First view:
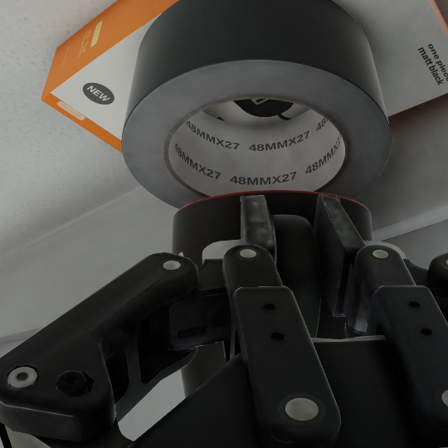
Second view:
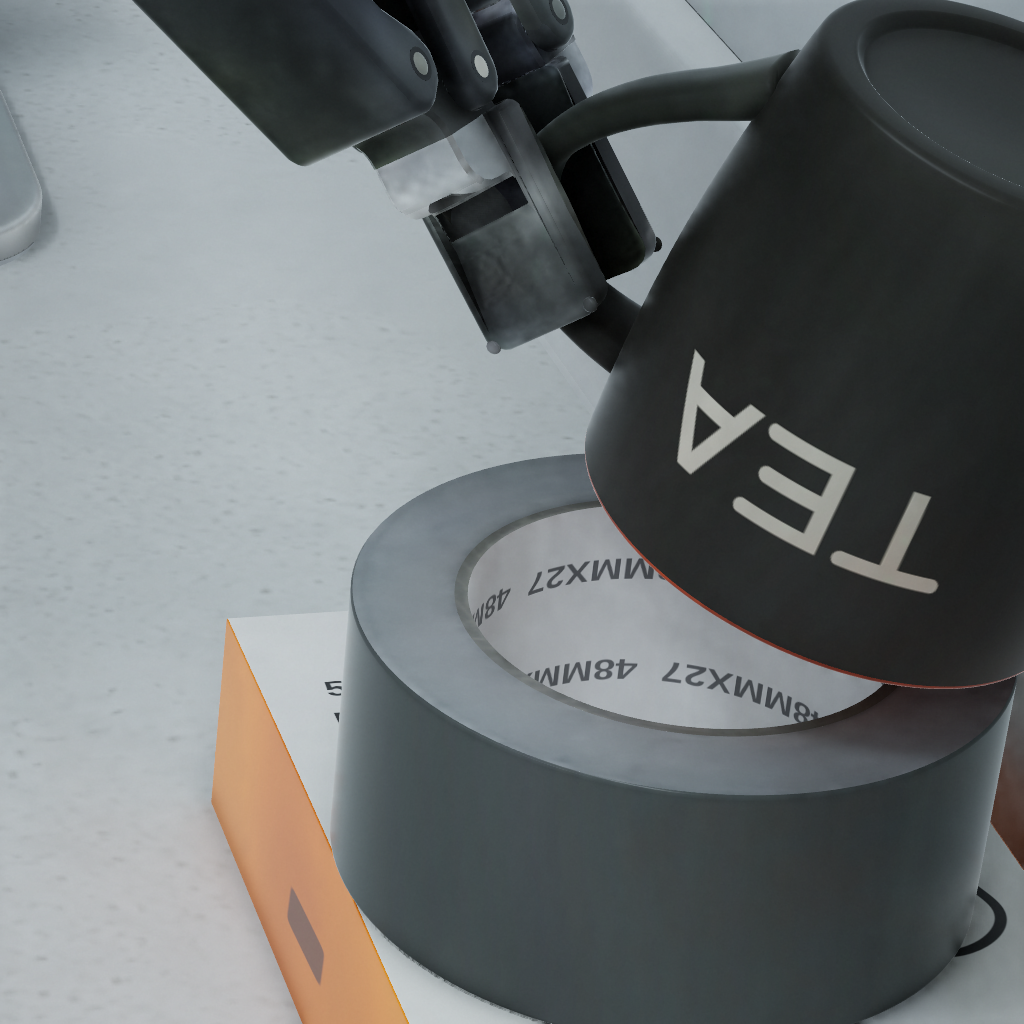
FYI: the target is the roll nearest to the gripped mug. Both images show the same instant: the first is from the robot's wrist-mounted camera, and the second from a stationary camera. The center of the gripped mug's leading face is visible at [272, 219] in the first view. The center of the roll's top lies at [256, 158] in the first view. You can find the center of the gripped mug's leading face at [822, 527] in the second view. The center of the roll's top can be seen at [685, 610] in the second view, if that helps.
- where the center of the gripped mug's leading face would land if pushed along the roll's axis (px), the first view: [270, 184]
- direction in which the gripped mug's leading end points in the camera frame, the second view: [-0.34, 0.79, 0.52]
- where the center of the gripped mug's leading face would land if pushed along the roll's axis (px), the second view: [807, 622]
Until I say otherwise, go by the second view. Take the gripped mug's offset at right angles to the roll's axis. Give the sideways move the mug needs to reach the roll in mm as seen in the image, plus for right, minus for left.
-21.2 mm
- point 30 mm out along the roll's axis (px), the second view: [707, 458]
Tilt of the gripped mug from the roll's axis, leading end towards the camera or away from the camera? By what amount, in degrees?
3° away
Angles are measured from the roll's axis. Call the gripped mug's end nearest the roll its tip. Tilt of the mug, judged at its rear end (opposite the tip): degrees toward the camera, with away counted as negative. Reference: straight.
3°
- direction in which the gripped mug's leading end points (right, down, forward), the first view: [0.02, -0.96, 0.29]
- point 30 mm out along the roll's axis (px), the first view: [257, 219]
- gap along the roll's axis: 18.9 mm
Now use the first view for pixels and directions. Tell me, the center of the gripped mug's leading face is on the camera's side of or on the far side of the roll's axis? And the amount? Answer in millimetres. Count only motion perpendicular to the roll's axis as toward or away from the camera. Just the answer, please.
20.5 mm to the far side
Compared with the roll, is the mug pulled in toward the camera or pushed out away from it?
Pushed out
